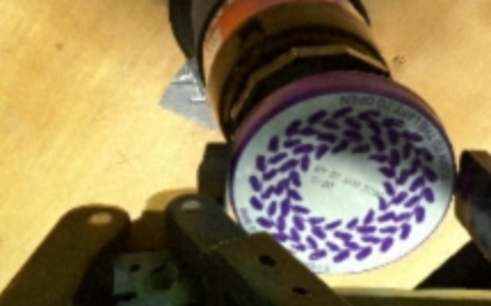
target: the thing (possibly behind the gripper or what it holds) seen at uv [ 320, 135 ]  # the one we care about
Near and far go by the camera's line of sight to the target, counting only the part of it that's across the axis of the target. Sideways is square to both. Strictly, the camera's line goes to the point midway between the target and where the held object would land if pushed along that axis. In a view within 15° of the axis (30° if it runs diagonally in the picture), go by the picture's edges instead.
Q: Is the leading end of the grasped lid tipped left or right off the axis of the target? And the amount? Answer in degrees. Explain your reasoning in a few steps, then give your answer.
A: Leading end at [337, 171]
10 mm back along its center line: [342, 191]
If it were straight, that would be at [346, 192]
The difference has a component of 2.9 px left
At about 3.53 px/mm, that's 2.9 / 3.53 = 0.8 mm
Its tail end leans asin(0.8 / 10) = 5° that way, so its leading end points right
=> 5° right

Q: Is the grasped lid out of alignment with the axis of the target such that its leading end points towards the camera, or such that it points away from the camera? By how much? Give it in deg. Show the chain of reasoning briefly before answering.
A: Leading end at [337, 171]
10 mm back along its center line: [342, 191]
If it were straight, that would be at [346, 192]
The difference has a component of 1.9 px towards the camera
At about 2.73 px/mm, that's 1.9 / 2.73 = 0.7 mm
Its tail end leans asin(0.7 / 10) = 4° that way, so its leading end points away from the camera
=> 4° away

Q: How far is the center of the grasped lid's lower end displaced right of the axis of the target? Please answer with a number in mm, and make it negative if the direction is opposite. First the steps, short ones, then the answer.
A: Leading end at [337, 171], target at [320, 135]
Gap along the axis ≈ 20.0 mm
Pushed straight on, it lands at [321, 136]
Its miss has a component of 0.4 px right
Scale that way ≈ 3.0 px/mm
Offset = 0.4 / 3.0 = 0.1 mm
=> 0.1

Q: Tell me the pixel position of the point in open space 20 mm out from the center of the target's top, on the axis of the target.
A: [336, 170]

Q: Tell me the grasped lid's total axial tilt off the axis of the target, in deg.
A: 6
